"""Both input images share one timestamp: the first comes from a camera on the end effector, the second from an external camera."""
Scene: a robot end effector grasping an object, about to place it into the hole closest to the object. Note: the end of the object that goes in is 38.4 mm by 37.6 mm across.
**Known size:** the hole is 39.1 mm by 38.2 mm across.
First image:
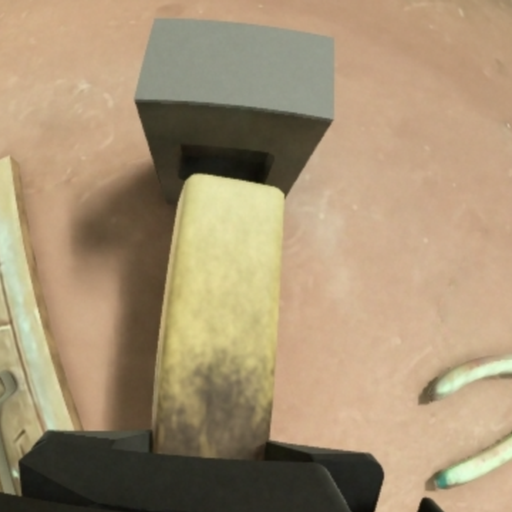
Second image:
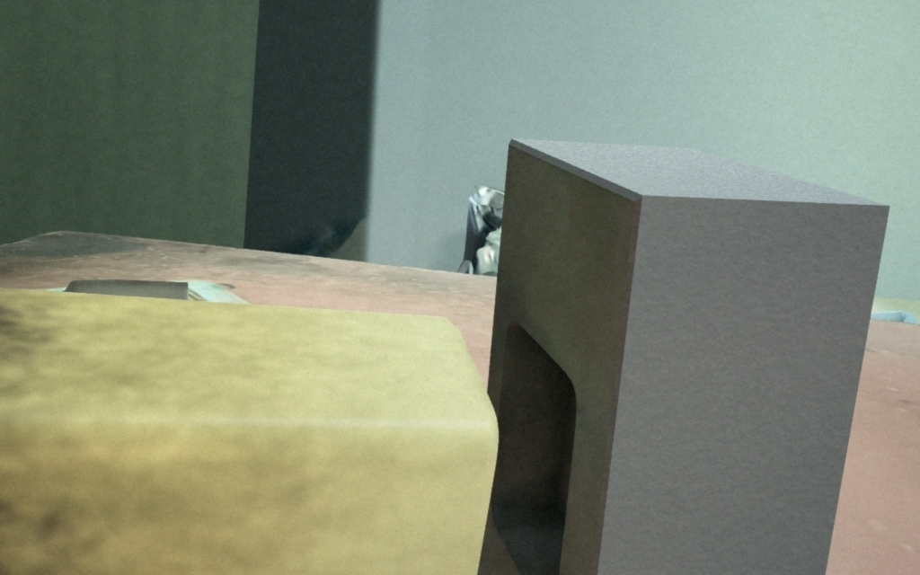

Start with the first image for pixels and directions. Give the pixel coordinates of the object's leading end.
(228, 194)
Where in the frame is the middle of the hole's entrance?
(222, 167)
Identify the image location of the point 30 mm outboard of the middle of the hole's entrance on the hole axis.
(215, 238)
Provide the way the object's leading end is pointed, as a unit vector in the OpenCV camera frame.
[0.09, -1.00, 0.00]
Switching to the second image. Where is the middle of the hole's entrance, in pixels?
(528, 460)
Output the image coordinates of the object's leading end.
(464, 466)
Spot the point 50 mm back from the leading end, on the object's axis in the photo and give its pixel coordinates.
(129, 465)
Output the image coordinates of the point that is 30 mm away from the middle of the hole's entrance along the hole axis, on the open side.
(343, 464)
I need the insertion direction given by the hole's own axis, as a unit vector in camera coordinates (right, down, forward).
[0.97, 0.02, 0.24]
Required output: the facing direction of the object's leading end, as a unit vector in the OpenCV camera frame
[0.97, 0.04, 0.23]
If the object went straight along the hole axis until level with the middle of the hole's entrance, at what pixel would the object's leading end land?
(534, 465)
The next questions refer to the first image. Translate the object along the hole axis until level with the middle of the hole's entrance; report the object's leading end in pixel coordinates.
(230, 167)
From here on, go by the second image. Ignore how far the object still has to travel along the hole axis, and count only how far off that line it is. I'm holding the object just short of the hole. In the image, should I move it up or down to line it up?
up
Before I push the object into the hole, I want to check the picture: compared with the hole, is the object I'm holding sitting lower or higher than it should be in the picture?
lower
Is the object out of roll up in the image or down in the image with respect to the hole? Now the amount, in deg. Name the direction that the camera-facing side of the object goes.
down, 9 degrees
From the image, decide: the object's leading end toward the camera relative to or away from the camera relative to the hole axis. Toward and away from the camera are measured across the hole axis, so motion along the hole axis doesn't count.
toward
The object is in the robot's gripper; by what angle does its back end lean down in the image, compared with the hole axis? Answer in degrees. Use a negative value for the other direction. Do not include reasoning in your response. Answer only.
-1
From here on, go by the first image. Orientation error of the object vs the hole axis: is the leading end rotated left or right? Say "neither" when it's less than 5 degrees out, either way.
neither
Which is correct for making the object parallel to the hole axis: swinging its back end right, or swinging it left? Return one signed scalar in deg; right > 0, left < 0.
+1
